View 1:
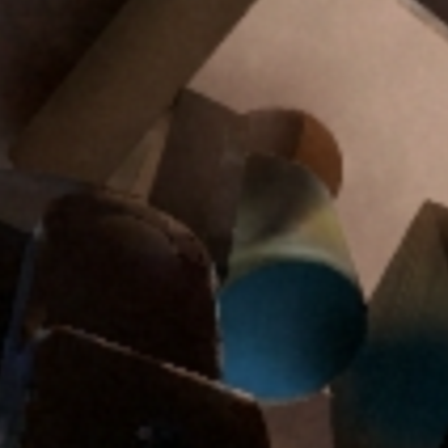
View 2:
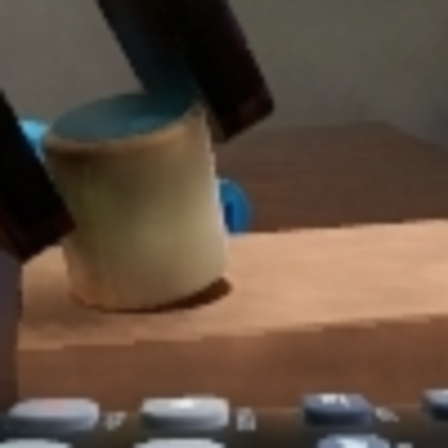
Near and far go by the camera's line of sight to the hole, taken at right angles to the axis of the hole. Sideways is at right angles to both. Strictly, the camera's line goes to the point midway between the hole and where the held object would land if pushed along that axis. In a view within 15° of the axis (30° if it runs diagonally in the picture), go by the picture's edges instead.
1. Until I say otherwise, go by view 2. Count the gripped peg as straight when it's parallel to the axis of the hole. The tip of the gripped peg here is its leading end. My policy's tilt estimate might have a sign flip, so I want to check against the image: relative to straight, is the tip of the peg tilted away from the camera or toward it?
The tip is tilted away from the camera.
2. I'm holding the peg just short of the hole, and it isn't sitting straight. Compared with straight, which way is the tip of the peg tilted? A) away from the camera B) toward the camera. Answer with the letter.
A
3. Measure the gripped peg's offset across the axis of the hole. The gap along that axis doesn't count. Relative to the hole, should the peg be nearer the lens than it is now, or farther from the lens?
Farther
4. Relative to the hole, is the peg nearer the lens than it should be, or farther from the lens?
Nearer
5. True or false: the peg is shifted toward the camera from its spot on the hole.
True
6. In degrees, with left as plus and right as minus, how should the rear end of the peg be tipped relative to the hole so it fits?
-8°
